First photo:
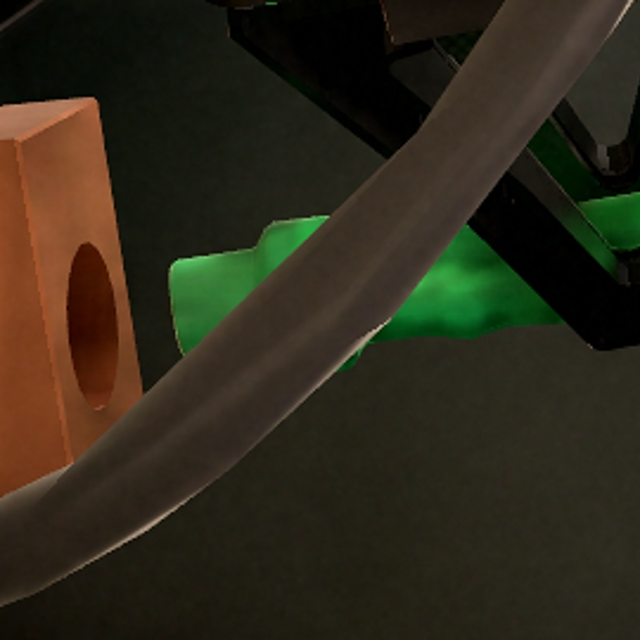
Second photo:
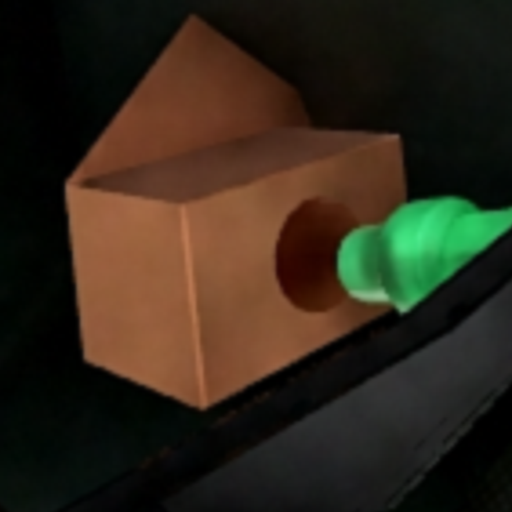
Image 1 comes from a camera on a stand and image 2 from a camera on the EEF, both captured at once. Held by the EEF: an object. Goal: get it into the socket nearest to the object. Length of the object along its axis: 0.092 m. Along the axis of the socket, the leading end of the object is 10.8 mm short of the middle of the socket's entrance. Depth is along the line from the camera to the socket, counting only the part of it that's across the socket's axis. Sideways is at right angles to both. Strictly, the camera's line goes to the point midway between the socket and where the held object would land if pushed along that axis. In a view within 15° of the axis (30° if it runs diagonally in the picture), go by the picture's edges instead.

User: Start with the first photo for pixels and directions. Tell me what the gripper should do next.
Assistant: Tilt the object's tail end 2° down in the image and 10° closer to the camera, pivoting on its leading end. Shift the object 1 mm down in the image. Then guide it straight in.
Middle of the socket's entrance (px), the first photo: (93, 326)
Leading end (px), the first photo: (177, 311)
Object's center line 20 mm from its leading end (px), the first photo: (340, 290)
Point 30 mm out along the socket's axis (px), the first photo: (331, 305)
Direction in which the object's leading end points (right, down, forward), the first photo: [-0.99, 0.13, -0.01]
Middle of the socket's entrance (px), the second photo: (321, 253)
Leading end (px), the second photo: (364, 264)
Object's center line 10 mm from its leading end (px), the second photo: (409, 262)
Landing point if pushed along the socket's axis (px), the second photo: (317, 254)
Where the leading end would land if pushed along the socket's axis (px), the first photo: (92, 318)
